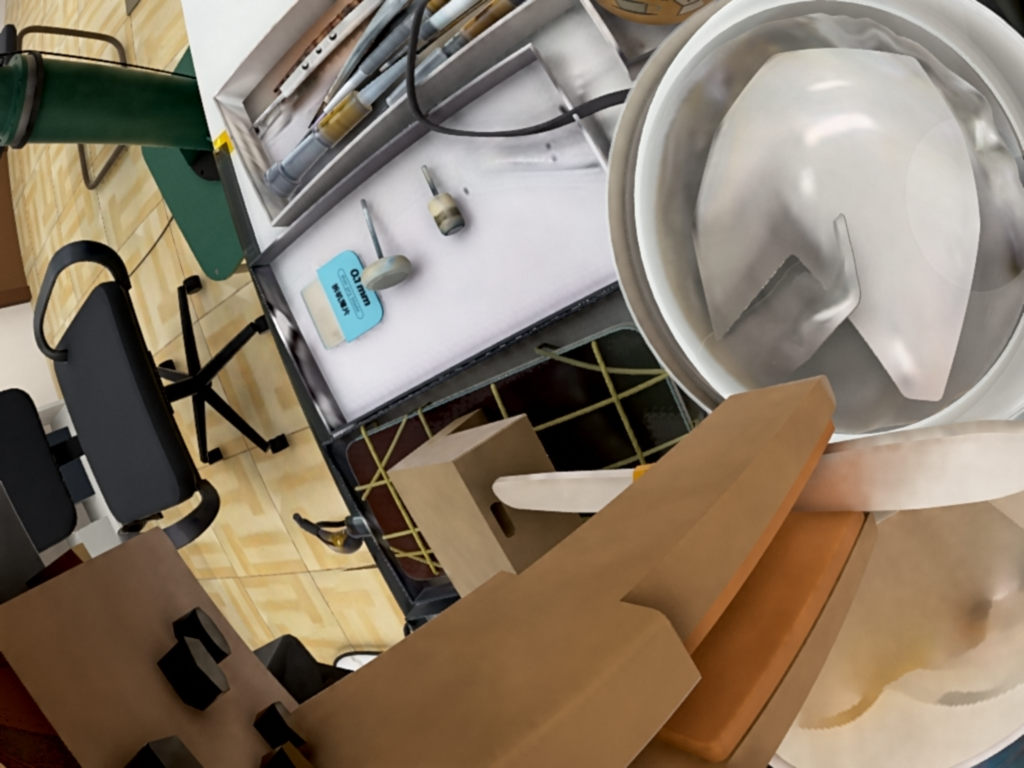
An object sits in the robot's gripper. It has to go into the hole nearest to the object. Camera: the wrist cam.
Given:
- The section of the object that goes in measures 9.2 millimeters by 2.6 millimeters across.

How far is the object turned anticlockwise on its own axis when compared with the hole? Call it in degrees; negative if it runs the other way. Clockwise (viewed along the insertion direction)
9.4

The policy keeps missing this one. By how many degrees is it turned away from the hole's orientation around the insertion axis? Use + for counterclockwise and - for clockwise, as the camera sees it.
9.4°

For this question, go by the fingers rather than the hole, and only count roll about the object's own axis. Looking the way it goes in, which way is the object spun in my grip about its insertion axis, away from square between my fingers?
Counterclockwise

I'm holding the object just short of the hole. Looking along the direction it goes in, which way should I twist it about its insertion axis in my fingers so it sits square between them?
Clockwise

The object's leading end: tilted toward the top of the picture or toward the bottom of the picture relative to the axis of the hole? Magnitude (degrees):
1.1° up

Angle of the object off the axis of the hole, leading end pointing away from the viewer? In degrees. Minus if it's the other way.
2.9

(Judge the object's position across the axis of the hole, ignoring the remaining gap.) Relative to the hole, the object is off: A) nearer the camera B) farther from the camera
A

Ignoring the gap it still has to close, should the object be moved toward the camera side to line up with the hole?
No

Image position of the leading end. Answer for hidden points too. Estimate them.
(499, 492)

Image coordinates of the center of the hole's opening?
(503, 519)

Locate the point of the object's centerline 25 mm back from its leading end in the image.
(557, 491)

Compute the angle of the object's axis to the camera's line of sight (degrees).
26.9

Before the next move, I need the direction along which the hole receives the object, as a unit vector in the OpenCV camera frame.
[-0.52, 0.20, 0.83]

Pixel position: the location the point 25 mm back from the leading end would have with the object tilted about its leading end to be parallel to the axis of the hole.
(562, 489)

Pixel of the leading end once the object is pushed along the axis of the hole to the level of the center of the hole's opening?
(485, 493)

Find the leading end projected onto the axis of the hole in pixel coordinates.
(517, 520)
